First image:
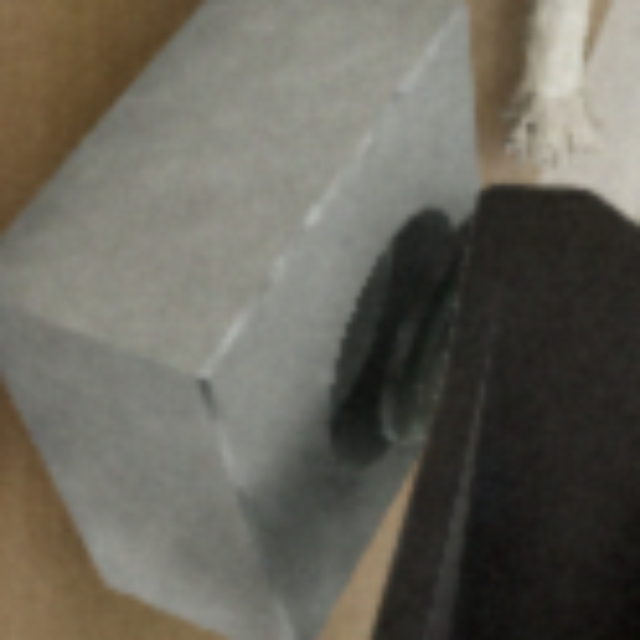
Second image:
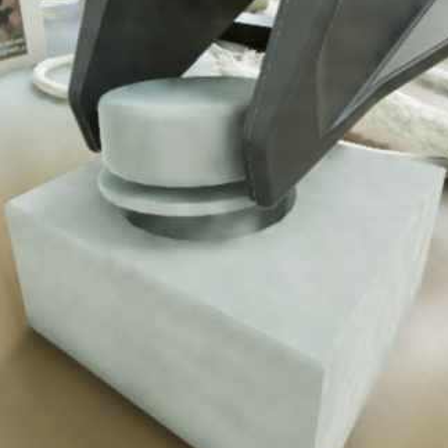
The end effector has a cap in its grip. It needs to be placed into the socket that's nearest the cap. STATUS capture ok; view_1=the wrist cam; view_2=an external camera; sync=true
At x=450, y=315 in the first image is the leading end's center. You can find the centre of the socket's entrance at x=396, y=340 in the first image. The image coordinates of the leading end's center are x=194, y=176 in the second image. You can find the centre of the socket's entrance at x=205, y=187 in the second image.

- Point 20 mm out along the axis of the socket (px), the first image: x=562, y=393
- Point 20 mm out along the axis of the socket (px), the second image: x=204, y=74
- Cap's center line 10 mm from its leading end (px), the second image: x=192, y=115
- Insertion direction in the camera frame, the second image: [0.04, 0.91, 0.41]
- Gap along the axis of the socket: 4.6 mm
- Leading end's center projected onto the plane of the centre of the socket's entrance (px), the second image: x=195, y=201
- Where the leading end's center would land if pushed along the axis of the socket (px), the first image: x=413, y=304
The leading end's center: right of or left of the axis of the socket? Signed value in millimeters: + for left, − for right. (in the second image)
1.7
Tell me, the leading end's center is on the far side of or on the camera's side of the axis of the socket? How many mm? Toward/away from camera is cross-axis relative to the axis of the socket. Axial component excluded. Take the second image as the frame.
4.5 mm to the camera's side
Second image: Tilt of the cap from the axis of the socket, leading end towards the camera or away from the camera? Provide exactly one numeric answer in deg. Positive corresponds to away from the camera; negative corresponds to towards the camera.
-7.1
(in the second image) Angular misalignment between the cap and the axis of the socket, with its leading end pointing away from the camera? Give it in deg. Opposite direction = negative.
-7.1
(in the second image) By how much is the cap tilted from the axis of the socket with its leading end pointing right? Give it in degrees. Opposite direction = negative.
1.1
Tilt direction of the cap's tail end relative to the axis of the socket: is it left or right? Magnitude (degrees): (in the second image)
1.1 degrees left
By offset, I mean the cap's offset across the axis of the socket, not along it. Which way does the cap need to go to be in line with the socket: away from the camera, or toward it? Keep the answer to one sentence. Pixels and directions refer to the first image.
It needs to go toward the camera.
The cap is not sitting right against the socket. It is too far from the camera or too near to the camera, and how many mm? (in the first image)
Too far from the camera, by 1.7 mm.
